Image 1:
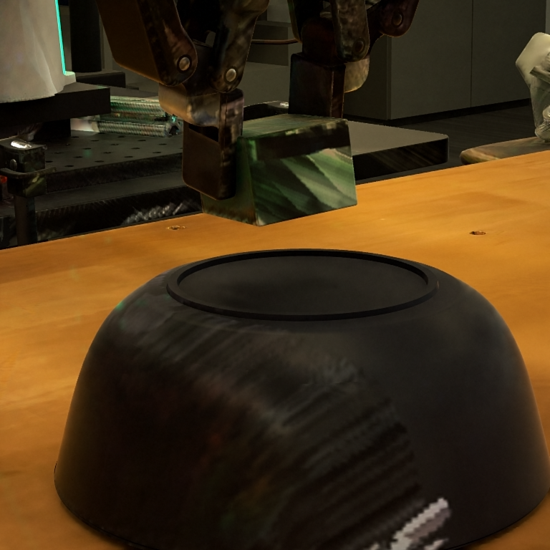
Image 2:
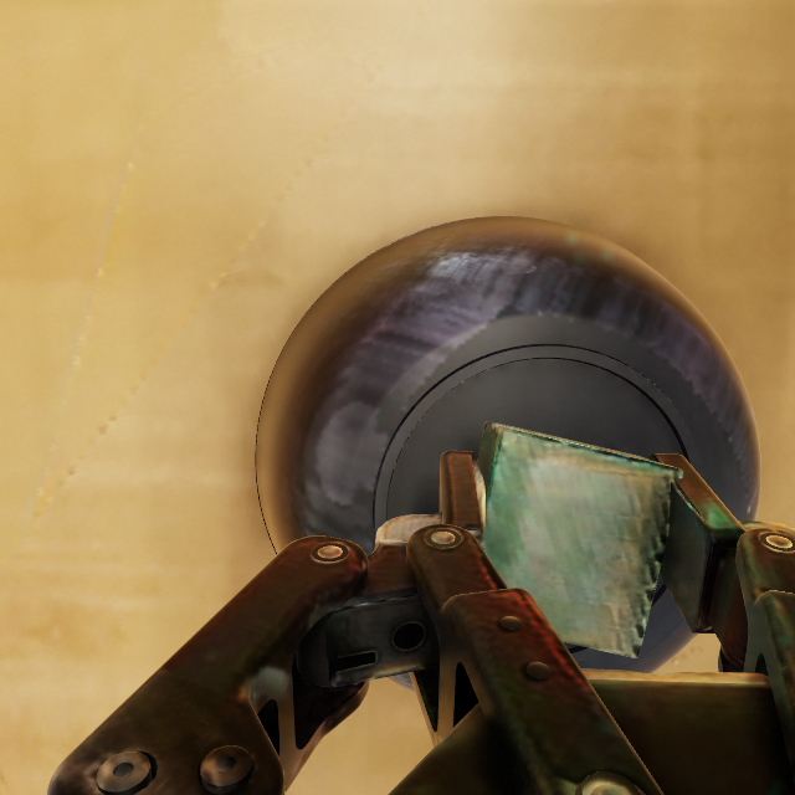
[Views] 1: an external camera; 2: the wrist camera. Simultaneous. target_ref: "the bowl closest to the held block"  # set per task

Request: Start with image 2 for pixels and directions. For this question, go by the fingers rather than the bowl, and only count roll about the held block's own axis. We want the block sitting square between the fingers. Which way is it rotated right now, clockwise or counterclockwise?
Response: Right now it's rotated clockwise, by 11.5°.
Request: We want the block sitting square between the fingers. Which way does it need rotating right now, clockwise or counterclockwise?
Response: It needs rotating counterclockwise, by 11.5°.
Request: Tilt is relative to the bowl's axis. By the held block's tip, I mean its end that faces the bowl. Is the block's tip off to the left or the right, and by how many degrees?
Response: The right, 3.4°
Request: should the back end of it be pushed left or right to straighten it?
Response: right
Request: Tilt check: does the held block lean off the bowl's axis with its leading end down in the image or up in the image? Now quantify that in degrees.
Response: Down, 5.2°
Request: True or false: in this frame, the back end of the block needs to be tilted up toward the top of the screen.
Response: False
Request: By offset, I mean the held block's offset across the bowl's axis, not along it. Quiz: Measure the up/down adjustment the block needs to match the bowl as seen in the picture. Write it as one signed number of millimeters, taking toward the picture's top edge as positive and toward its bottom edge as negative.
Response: -5.8 mm
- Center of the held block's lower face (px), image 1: (279, 209)
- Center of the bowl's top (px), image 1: (300, 284)
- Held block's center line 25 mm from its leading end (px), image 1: (270, 135)
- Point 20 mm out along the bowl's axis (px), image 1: (299, 226)
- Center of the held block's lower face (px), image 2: (543, 518)
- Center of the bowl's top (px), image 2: (535, 511)
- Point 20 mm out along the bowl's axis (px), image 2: (553, 534)
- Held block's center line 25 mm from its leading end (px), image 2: (565, 544)
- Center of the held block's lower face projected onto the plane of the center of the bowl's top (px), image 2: (522, 490)
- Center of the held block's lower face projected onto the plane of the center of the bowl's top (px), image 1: (280, 283)
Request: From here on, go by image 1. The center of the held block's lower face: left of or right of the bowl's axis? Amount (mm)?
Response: Left, 6.8 mm
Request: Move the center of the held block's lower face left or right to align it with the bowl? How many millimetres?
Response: Right, 6.8 mm
